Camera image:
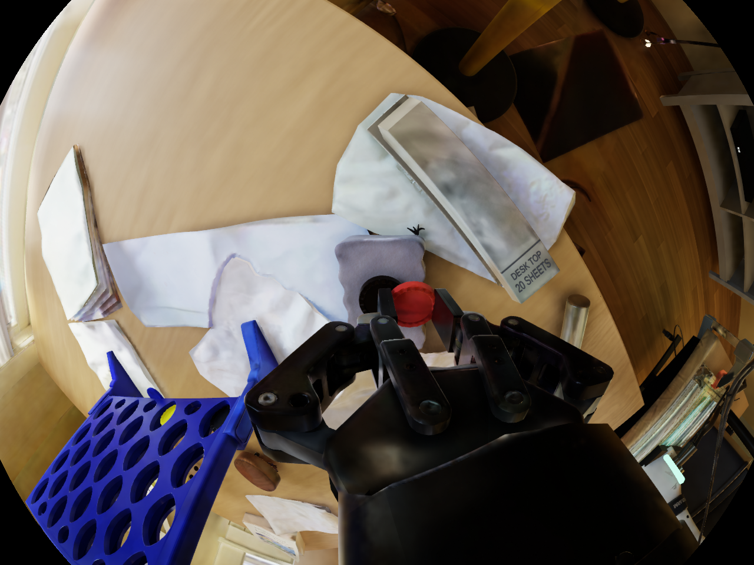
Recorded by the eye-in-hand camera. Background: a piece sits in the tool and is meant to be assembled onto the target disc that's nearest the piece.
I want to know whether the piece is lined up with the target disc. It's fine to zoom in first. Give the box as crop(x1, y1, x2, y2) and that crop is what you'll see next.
crop(320, 200, 520, 400)
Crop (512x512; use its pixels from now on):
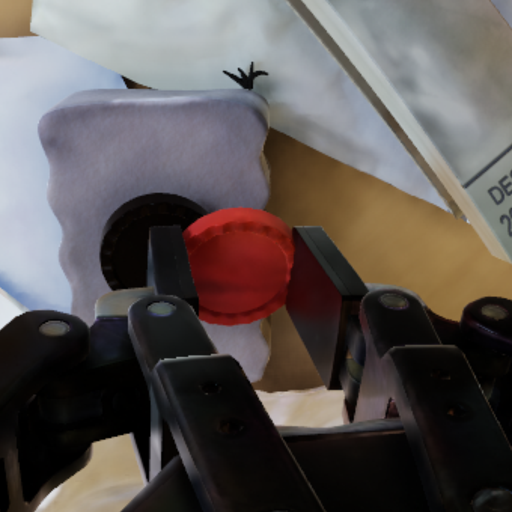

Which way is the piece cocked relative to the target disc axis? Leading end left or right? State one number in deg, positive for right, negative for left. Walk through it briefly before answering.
Leading end at [235, 260]
10 mm back along its center line: [242, 287]
If it were straight, that would be at [237, 280]
The difference has a component of 4.1 px right
At about 4.38 px/mm, that's 4.1 / 4.38 = 0.9 mm
Its tail end leans asin(0.9 / 10) = 5° that way, so its leading end points left
Answer: -5

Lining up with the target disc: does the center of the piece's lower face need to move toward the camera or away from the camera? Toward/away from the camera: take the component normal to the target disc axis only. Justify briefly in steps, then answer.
Leading end at [235, 260], target disc at [162, 261]
Gap along the axis ≈ 5.2 mm
Pushed straight on, it lands at [233, 251]
Its miss has a component of 7.3 px toward the camera
Scale that way ≈ 3.63 px/mm
Offset = 7.3 / 3.63 = 2.0 mm
Answer: Away

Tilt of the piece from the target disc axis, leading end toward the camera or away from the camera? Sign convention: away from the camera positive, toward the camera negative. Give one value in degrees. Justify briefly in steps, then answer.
Leading end at [235, 260]
10 mm back along its center line: [242, 287]
If it were straight, that would be at [237, 280]
The difference has a component of 7.0 px away from the camera
At about 3.84 px/mm, that's 7.0 / 3.84 = 1.8 mm
Its tail end leans asin(1.8 / 10) = 10° that way, so its leading end points toward the camera
Answer: -10
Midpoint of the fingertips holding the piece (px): [234, 264]
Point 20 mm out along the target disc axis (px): [160, 302]
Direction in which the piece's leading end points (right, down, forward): [-0.06, -0.55, 0.83]
